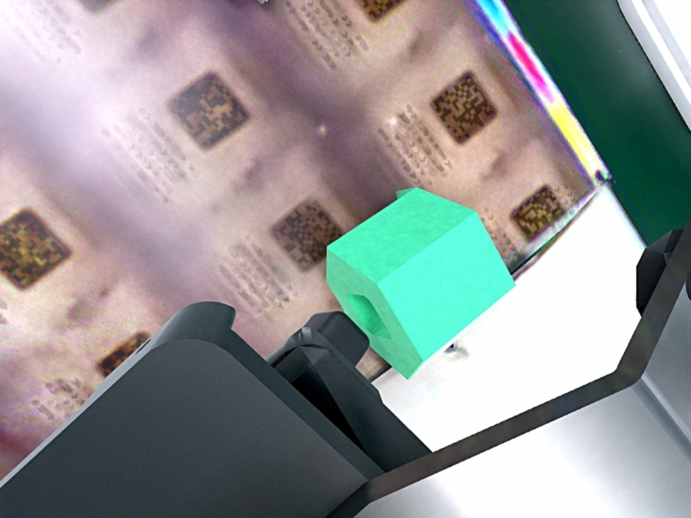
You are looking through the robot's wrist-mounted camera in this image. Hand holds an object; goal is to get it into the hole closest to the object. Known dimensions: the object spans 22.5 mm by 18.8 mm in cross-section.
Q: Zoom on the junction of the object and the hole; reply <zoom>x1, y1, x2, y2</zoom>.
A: <zoom>320, 250, 430, 360</zoom>
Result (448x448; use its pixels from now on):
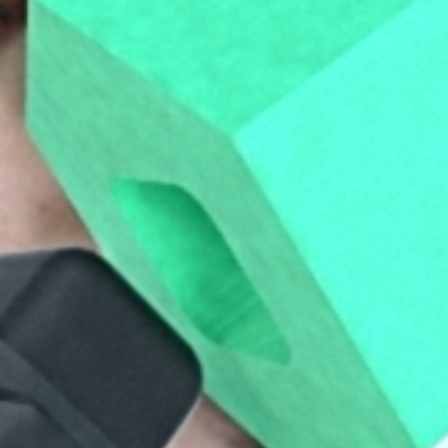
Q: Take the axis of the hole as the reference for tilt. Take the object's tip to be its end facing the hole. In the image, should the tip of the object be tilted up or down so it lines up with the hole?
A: down
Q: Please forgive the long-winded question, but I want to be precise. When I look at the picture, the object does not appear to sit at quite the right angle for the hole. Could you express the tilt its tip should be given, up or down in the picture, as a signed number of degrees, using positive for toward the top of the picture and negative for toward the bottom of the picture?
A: -15°
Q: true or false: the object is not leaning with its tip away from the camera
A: false
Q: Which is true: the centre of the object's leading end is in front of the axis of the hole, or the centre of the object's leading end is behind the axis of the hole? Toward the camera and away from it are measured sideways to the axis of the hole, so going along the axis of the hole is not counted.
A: In front
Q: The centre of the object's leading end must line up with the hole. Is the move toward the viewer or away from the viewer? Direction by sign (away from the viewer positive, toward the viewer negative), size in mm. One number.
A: 5.0
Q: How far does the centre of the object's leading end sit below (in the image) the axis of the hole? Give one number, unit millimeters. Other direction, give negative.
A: -2.6
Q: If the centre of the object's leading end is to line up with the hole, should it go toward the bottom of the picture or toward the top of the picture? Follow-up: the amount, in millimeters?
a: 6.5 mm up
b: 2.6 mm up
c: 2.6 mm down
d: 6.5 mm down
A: c
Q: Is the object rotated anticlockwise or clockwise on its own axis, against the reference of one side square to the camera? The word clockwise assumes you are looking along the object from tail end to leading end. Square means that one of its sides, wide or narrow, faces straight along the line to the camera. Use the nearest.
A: Clockwise
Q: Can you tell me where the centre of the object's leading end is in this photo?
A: (102, 302)
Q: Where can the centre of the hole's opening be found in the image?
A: (196, 268)
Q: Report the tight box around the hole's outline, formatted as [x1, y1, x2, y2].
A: [98, 175, 305, 372]
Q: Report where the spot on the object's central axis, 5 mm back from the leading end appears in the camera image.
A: (69, 345)
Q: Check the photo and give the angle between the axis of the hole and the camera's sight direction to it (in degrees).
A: 74
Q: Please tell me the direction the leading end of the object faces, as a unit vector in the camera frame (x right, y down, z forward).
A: [0.58, -0.69, 0.44]
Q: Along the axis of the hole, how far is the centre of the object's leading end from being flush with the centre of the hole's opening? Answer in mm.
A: 10.3 mm
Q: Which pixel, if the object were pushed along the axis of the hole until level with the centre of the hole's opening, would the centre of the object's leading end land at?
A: (191, 236)
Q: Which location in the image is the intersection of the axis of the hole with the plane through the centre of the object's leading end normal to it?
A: (109, 333)
